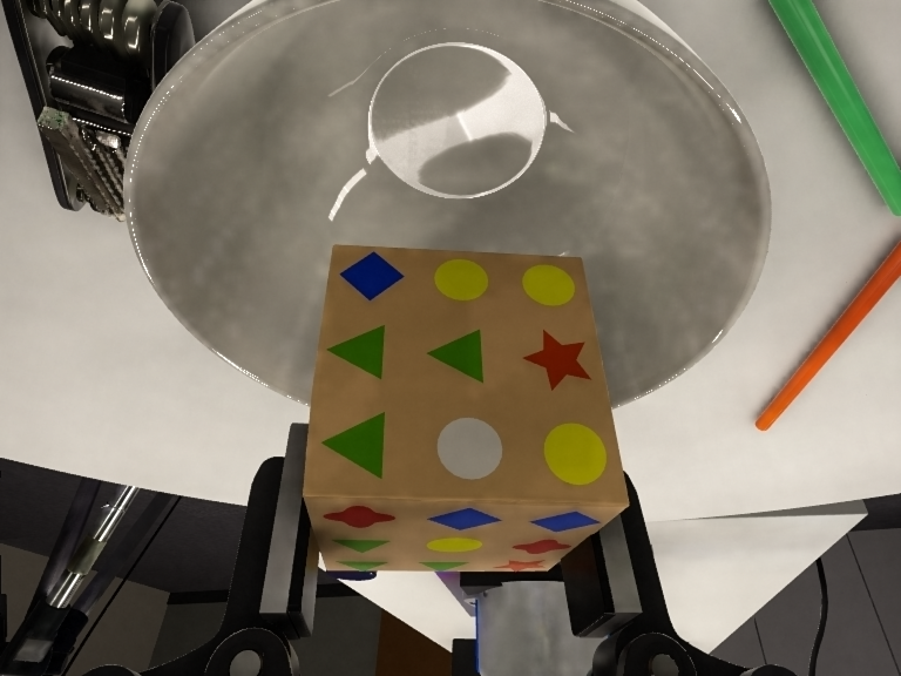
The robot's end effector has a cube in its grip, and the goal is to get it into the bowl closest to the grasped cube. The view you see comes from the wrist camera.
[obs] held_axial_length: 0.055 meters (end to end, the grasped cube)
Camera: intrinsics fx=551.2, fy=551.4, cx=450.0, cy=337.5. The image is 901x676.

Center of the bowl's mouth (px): (447,300)
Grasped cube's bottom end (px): (448,320)
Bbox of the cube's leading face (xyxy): [331, 240, 581, 376]
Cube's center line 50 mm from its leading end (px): (453,519)
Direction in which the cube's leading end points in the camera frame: [-0.02, -0.83, 0.56]
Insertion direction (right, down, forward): [0.04, -0.81, 0.59]
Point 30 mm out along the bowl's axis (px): (442,400)
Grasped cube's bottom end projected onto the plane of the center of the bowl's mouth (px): (449,301)

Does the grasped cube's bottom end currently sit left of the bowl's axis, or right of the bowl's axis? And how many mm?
0 mm

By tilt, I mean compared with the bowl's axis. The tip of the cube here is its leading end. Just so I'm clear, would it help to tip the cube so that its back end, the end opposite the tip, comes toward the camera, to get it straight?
Yes

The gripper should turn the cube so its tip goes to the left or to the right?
So the tip goes to the right.

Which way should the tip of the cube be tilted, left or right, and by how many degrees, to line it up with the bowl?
Right, 3.8 degrees

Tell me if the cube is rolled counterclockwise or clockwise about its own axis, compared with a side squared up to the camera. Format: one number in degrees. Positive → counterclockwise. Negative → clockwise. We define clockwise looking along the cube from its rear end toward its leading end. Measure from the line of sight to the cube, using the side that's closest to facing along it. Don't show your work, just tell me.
-6.1
